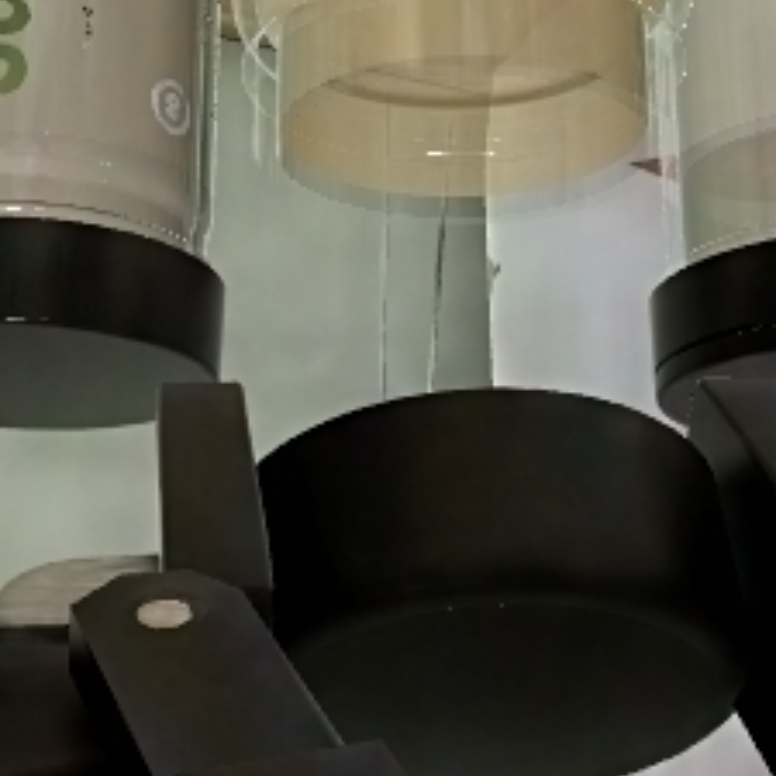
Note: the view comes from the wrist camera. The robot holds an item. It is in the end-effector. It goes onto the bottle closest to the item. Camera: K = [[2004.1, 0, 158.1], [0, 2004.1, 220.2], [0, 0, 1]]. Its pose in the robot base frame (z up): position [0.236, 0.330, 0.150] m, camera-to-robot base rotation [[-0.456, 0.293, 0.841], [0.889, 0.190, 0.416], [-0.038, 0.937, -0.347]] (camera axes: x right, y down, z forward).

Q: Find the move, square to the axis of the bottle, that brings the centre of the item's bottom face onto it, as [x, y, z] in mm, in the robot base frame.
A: [0.1, 0.1, 0.0]

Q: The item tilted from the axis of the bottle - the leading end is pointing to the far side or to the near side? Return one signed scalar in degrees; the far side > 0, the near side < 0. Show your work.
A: If it were straight, the item would be seen about 78° from end-on
It's seen about 61° from end-on
Its tail end leans 78 - 61 = 17° to the near side, so its leading end points to the far side
So: 17

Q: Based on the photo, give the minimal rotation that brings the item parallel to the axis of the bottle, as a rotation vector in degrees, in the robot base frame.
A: [-6, 17, 0]

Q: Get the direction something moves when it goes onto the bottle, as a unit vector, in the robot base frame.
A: [0.00, 0.00, -1.00]

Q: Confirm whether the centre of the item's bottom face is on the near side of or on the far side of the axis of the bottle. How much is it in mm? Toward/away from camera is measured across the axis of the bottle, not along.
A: 0.2 mm to the near side
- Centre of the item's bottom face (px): (467, 519)
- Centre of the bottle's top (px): (461, 152)
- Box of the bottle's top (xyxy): [253, 64, 677, 224]
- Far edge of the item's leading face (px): (475, 629)
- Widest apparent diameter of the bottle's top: 424 px
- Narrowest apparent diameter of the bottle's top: 159 px
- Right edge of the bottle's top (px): (677, 148)
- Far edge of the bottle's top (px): (462, 225)
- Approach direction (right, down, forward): [0.04, -0.94, 0.35]
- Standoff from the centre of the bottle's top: 33.1 mm
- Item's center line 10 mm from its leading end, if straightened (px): (469, 639)
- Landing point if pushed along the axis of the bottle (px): (461, 151)
